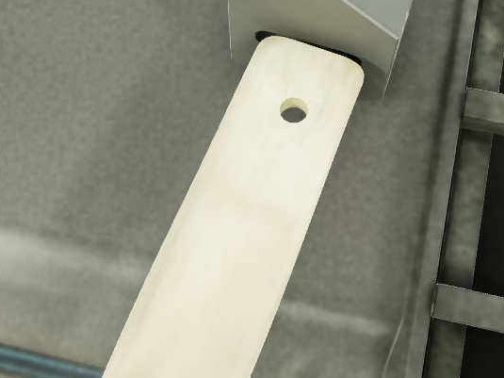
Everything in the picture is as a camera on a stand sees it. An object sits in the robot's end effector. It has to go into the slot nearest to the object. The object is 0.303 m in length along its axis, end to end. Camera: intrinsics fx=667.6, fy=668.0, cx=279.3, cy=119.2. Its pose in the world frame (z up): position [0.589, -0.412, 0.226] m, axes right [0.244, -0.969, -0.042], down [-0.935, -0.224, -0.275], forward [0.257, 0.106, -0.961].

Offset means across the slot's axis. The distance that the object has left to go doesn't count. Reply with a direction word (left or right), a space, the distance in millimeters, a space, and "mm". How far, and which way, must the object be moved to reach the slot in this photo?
left 2 mm
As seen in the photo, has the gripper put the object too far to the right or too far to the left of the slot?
It has put it too far to the right.
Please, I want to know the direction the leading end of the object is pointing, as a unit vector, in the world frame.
[0.97, -0.12, -0.19]
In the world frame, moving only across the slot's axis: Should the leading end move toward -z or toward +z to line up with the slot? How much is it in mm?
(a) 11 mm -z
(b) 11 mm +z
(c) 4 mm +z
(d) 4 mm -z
d
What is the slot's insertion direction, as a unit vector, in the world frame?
[0.95, -0.07, -0.30]
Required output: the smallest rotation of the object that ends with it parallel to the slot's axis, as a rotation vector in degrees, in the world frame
[1, 7, 2]
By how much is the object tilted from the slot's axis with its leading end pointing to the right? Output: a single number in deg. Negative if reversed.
2
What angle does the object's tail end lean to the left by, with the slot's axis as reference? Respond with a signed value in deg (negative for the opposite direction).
2
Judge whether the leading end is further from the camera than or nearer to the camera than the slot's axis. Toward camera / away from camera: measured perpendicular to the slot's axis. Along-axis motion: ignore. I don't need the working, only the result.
nearer
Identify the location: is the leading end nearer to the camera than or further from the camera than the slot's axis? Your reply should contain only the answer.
nearer
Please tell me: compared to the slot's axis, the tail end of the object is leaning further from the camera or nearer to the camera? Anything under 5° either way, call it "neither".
further
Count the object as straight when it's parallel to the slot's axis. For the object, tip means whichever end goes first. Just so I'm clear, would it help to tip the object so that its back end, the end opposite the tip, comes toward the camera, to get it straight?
Yes
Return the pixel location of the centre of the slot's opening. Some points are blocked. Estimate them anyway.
(307, 49)
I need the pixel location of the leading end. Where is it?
(314, 52)
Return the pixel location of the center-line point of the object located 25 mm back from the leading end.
(276, 140)
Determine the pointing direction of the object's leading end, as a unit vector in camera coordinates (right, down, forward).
[0.36, -0.83, 0.42]
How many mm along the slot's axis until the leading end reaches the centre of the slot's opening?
3 mm
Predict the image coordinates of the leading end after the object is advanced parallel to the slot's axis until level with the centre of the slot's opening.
(318, 42)
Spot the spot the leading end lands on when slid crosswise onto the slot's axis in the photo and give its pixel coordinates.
(303, 59)
